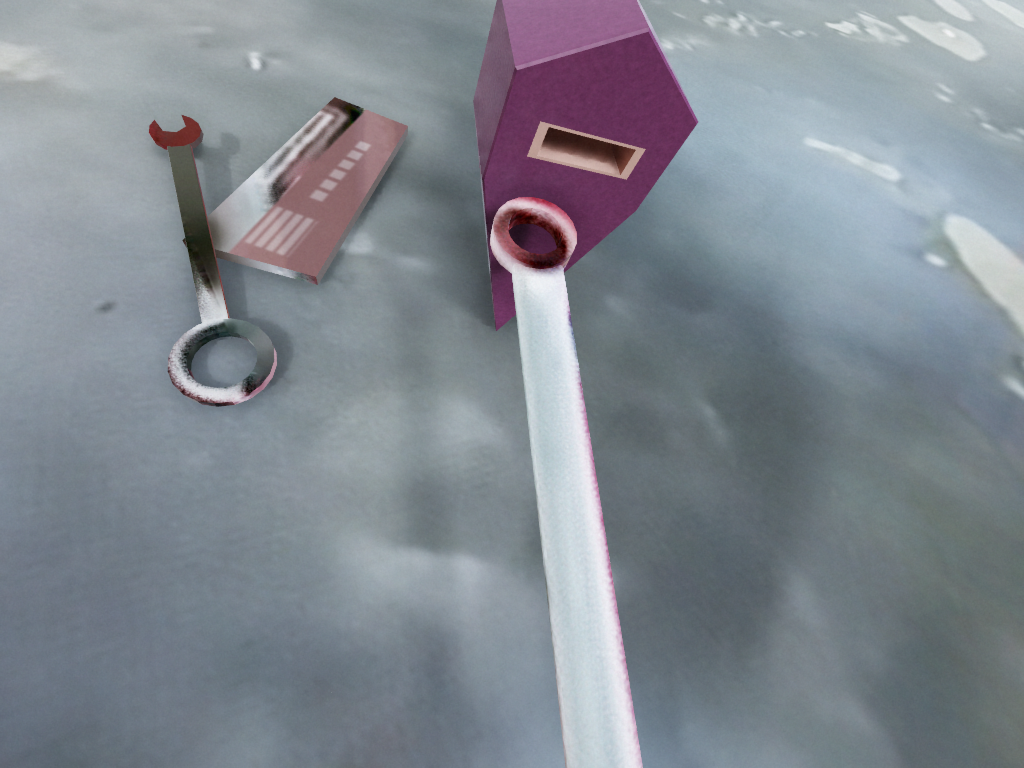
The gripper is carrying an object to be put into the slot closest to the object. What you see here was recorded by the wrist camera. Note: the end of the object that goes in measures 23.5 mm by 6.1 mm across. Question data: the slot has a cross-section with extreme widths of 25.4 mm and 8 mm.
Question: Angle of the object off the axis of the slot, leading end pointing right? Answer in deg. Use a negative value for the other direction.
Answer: 2

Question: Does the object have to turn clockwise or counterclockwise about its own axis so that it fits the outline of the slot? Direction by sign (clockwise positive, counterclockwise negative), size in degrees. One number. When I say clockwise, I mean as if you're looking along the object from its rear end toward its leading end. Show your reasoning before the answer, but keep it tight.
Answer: Across its leading end, its midline runs from (510, 203) to (546, 206)
Matched to the slot, that would run from (510, 201) to (545, 207)
So it's rolled about 8° counterclockwise
So: 8

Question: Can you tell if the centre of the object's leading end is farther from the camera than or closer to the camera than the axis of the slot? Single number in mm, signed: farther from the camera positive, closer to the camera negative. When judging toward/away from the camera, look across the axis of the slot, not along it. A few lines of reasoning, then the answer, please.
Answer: Leading end at (528, 204), slot at (586, 152)
Gap along the axis ≈ 2.6 mm
Pushed straight in, it lands at (527, 198)
Its miss has a component of 25.5 px farther from the camera
Scale that way ≈ 3.03 px/mm
Offset = 25.5 / 3.03 = 8.4 mm
So: 8.4

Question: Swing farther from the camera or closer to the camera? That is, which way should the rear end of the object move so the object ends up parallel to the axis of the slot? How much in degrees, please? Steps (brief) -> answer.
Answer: If it were straight, the object would be seen about 42° from end-on
It's seen about 47° from end-on
Its rear end leans 47 - 42 = 5° farther from the camera, so its leading end points closer to the camera
So: 5° closer
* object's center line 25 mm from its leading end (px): (538, 278)
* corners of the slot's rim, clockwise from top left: (548, 127), (636, 149), (620, 175), (537, 155)
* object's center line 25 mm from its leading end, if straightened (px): (540, 272)
